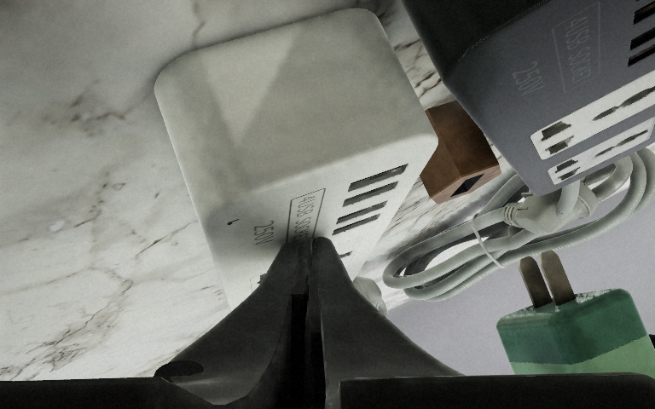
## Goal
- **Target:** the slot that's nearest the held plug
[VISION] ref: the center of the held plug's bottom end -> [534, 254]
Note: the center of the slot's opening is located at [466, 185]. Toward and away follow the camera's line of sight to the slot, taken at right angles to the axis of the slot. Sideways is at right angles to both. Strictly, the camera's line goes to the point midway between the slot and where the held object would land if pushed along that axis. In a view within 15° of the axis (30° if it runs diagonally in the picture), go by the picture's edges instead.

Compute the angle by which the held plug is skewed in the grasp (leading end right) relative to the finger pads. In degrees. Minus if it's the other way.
0

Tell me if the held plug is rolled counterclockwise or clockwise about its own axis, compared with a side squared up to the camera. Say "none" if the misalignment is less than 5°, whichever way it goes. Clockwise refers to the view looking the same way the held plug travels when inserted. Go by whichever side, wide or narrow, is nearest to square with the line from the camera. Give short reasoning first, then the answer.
Across its leading end, its midline runs from [527, 257] to [541, 251]
Square to the camera, that would run from [526, 257] to [543, 251]
So it's rolled about 31° clockwise
Answer: clockwise

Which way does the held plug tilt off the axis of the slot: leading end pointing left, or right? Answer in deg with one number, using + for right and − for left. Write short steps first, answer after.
Leading end at [534, 254]
30 mm back along its center line: [572, 348]
If it were straight, that would be at [582, 346]
The difference has a component of 9.3 px left
At about 3.47 px/mm, that's 9.3 / 3.47 = 2.7 mm
Its rear end leans asin(2.7 / 30) = 5° that way, so its leading end points right
Answer: 5

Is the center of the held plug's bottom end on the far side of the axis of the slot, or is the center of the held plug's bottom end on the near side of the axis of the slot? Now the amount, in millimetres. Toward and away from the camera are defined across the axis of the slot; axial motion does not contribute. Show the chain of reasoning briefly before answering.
Leading end at [534, 254], slot at [466, 185]
Gap along the axis ≈ 28.1 mm
Pushed straight in, it lands at [493, 175]
Its miss has a component of 3.1 px to the far side
Scale that way ≈ 0.66 px/mm
Offset = 3.1 / 0.66 = 4.7 mm
Answer: far side, 4.7 mm

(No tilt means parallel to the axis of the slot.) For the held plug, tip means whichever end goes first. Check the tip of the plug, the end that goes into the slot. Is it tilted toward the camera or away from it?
Toward the camera

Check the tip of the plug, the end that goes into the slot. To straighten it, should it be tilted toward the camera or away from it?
Away from it
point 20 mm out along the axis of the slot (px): [495, 241]
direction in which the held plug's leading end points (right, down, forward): [-0.33, -0.93, 0.16]
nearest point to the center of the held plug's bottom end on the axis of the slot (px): [507, 265]
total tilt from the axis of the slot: 8°
